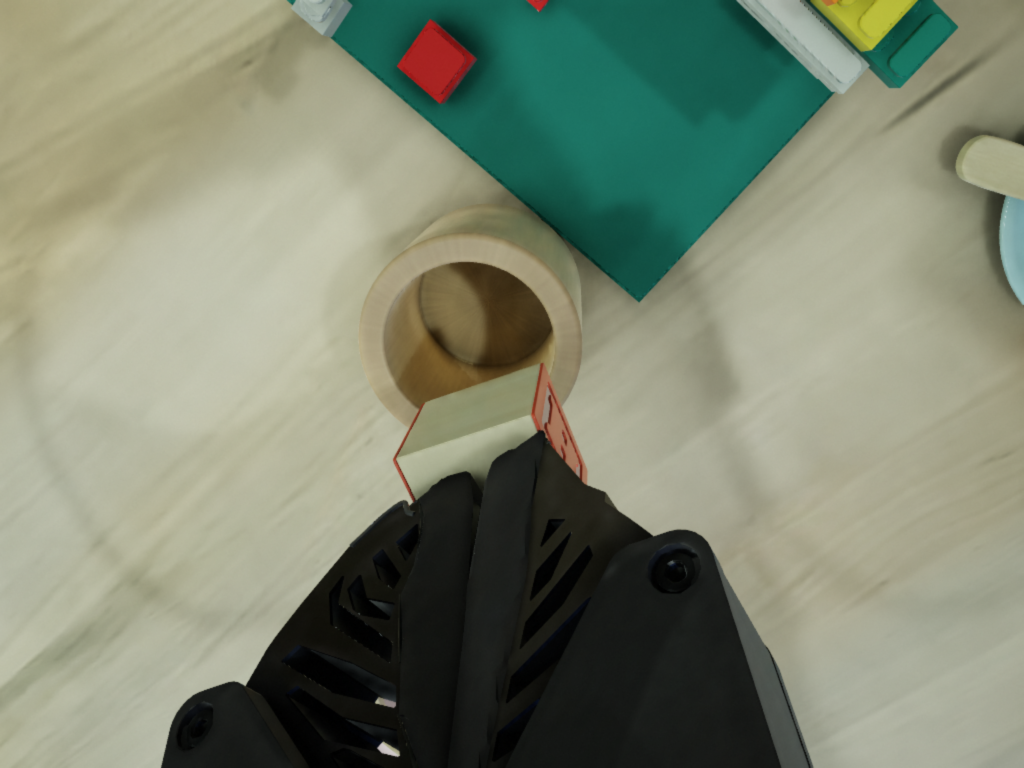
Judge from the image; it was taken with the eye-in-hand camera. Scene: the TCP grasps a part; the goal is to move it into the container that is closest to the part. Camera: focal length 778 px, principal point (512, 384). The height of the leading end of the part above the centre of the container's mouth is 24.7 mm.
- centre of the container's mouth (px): (468, 347)
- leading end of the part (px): (505, 436)
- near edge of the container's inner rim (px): (492, 265)
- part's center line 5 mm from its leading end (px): (503, 446)
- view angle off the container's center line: 19°
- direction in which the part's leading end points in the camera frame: [0.10, -0.37, 0.92]
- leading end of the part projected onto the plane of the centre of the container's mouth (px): (513, 398)
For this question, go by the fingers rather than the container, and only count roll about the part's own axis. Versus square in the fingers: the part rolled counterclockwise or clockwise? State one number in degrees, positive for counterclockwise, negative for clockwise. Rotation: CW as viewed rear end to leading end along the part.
-4
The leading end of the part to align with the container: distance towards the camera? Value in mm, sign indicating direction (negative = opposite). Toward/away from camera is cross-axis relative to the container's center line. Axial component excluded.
9.9
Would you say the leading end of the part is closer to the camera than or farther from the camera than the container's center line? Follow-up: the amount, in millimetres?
9.9 mm farther
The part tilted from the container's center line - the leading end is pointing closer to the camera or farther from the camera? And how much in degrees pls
2° closer
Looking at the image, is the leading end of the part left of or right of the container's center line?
right
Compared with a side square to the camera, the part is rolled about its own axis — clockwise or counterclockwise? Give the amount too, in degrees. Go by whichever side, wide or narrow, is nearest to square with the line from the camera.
35° counterclockwise
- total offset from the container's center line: 17.9 mm
